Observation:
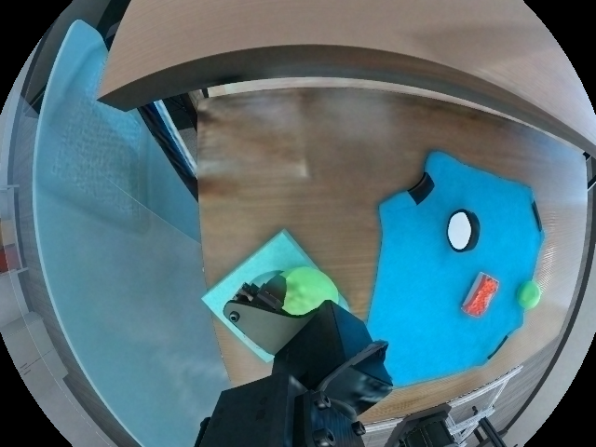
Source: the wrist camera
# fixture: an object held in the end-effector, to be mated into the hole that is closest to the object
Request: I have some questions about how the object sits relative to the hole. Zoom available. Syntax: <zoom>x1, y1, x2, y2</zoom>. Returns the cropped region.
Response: <zoom>190, 180, 420, 410</zoom>
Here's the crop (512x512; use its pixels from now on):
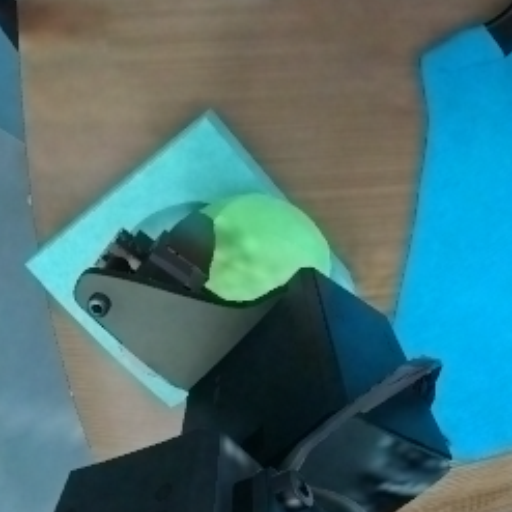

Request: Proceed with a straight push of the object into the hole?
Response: No. Shift the object 20 mm to the left and 9 mm further from the camera. Then push it straight in.

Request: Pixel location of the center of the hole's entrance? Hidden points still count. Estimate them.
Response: (196, 278)

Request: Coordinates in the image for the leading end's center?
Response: (248, 269)

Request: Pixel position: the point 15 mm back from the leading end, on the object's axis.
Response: (248, 286)

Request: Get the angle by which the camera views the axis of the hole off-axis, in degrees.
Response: 29.5°

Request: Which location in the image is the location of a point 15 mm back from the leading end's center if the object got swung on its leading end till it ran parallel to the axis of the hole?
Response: (248, 287)

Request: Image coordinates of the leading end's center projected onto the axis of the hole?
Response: (195, 282)

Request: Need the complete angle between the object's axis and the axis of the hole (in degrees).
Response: 1.4°
